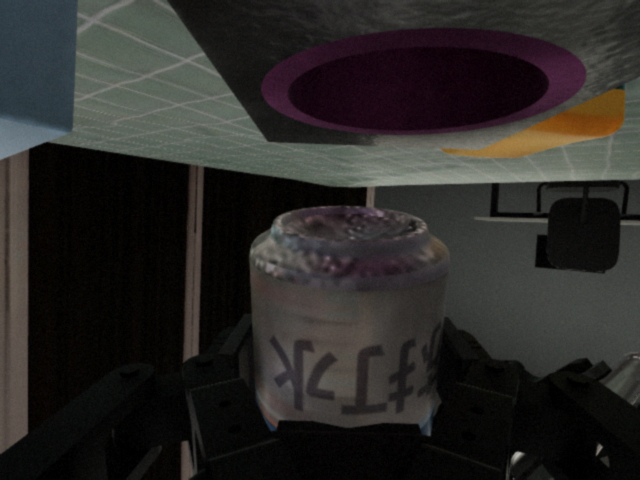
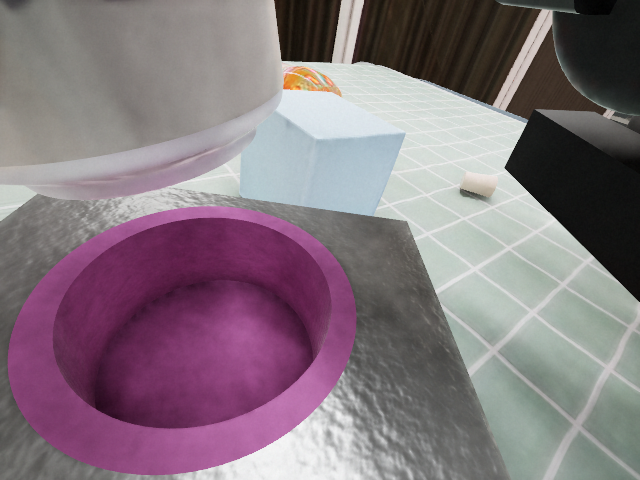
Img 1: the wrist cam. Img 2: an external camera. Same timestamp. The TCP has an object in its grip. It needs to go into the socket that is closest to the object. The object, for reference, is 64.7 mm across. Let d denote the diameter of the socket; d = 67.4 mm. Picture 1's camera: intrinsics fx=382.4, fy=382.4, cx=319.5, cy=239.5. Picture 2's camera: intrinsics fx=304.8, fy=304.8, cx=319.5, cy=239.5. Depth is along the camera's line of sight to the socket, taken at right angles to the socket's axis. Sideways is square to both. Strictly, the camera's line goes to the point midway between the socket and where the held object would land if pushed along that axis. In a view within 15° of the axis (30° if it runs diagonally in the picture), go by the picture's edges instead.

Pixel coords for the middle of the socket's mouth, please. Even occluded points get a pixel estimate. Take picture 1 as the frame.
(408, 101)

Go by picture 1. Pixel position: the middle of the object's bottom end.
(349, 220)

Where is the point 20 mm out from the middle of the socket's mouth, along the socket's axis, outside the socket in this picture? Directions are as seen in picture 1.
(405, 173)

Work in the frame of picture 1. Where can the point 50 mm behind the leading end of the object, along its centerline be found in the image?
(344, 354)

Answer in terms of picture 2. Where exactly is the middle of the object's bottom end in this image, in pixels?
(151, 143)

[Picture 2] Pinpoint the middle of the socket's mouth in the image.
(210, 290)

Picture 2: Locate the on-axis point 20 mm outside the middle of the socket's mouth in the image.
(206, 234)

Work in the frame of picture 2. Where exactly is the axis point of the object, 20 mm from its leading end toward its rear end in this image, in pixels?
(108, 42)

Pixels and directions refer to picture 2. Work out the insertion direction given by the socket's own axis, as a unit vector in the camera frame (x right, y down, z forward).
[-0.18, 0.76, 0.62]

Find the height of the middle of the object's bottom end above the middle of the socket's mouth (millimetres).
34 mm

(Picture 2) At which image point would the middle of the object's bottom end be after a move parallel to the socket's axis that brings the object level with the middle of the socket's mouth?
(170, 249)

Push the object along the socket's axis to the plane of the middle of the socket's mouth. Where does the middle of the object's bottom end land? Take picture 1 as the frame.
(353, 115)

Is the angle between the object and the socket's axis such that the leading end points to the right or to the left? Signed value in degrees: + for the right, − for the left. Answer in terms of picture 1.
0

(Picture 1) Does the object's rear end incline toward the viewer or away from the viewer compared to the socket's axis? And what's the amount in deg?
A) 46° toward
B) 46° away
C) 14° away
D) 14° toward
C

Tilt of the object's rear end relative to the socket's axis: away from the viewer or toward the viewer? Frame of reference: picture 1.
Away

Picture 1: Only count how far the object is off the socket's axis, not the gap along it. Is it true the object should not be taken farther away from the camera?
Yes

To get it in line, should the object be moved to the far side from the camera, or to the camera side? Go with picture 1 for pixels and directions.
To the camera side, 13 mm.

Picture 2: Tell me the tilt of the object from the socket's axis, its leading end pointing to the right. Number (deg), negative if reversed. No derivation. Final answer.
13

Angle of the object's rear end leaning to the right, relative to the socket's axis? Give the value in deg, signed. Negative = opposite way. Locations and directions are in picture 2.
-13
